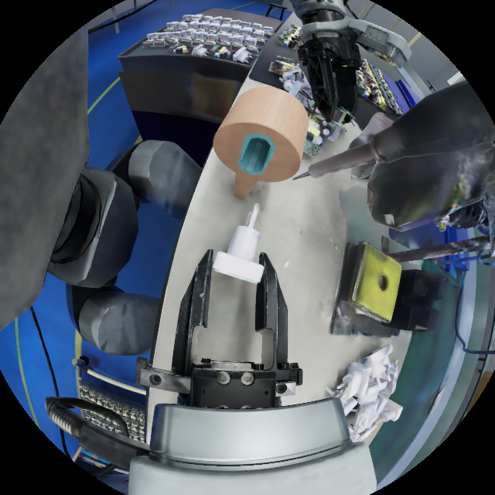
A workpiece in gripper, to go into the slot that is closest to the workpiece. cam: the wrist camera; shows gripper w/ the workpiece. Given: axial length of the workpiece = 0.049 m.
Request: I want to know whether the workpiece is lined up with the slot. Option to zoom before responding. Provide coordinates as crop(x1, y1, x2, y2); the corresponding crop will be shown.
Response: crop(120, 80, 340, 300)
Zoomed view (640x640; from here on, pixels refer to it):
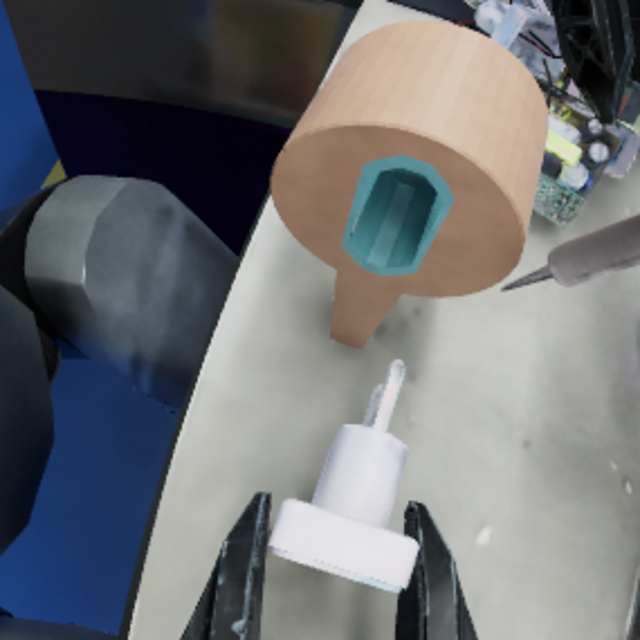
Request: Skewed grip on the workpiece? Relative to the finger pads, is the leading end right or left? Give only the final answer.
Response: Right
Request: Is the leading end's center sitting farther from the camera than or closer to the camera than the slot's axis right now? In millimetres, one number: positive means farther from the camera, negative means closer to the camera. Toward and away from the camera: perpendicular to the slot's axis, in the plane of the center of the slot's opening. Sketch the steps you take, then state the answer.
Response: Leading end at [390, 374], slot at [392, 223]
Gap along the axis ≈ 24.2 mm
Pushed straight in, it lands at [417, 293]
Its miss has a component of 57.3 px farther from the camera
Scale that way ≈ 2.36 px/mm
Offset = 57.3 / 2.36 = 24.3 mm
Final answer: 24.3
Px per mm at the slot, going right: 4.6
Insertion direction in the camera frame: [0.30, -0.93, 0.20]
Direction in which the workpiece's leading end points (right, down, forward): [0.30, -0.94, 0.17]
